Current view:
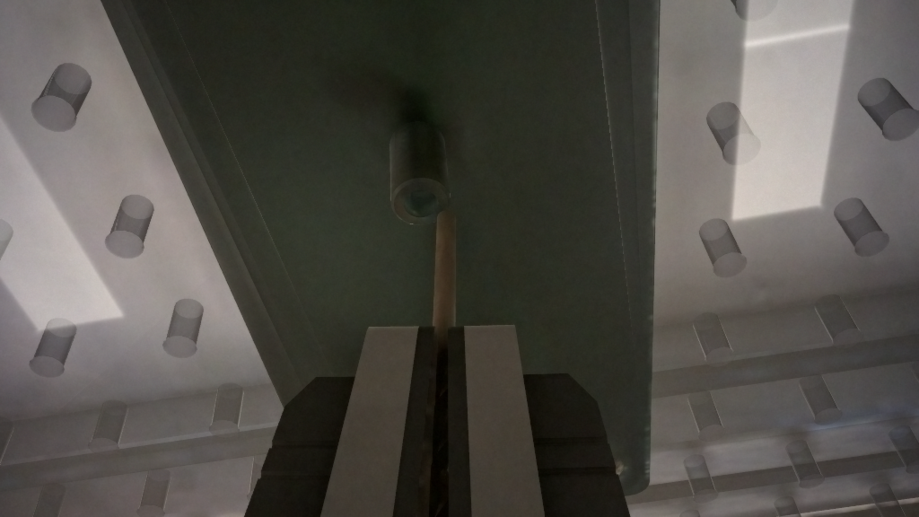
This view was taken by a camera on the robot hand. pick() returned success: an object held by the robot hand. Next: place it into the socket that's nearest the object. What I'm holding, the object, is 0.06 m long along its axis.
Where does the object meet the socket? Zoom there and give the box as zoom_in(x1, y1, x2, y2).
zoom_in(260, 110, 530, 380)
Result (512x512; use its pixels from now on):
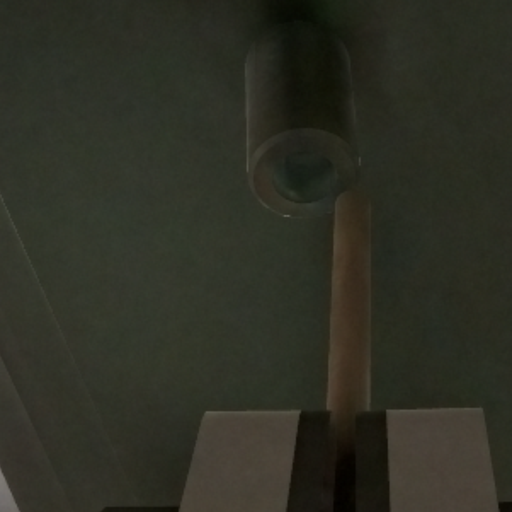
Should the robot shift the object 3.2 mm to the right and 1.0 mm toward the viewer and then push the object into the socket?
No. That move goes the wrong way. Tilt the object's back end 3.7° to the right and 7.4° away from the viewer, pivoting on its leading end. Move the object 3.2 mm to the left and 1.0 mm toward the viewer. Then push it straight in.
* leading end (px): [353, 203]
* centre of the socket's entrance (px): [304, 177]
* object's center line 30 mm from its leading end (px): [346, 495]
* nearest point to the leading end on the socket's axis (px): [305, 195]
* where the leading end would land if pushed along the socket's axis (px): [351, 185]
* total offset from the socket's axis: 3.4 mm
